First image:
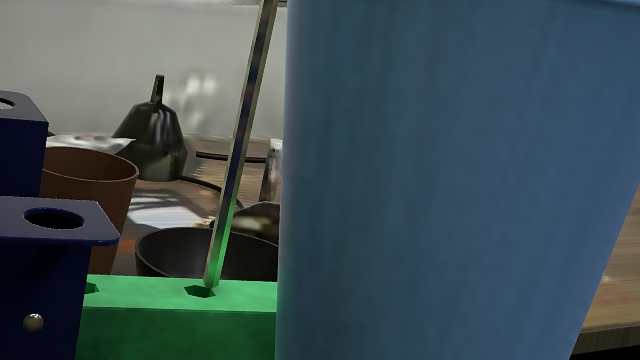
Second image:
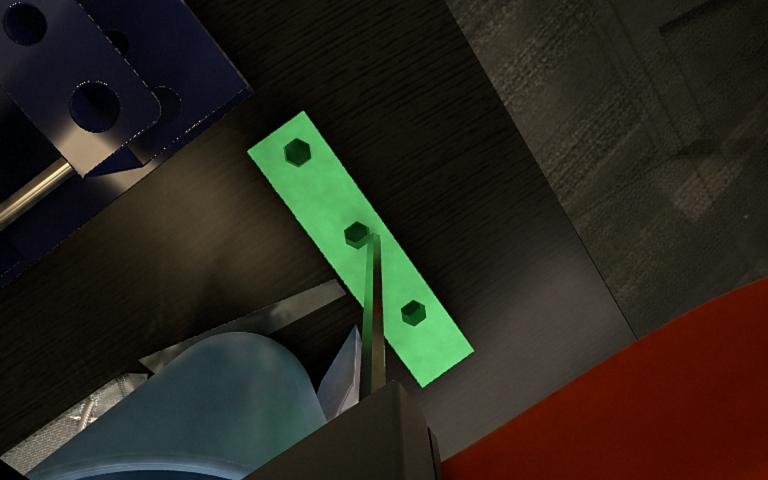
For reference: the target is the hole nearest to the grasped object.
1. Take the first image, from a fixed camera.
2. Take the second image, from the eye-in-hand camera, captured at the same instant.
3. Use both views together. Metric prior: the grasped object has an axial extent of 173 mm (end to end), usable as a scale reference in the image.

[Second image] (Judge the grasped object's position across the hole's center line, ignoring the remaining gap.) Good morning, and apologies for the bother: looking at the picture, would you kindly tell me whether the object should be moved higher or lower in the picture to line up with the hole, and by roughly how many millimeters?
Higher, by 1.2 mm

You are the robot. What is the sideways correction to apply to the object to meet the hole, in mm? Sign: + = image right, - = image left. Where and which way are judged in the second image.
-5.4 mm

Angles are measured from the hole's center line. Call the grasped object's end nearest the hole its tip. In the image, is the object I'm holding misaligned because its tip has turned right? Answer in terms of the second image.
Yes
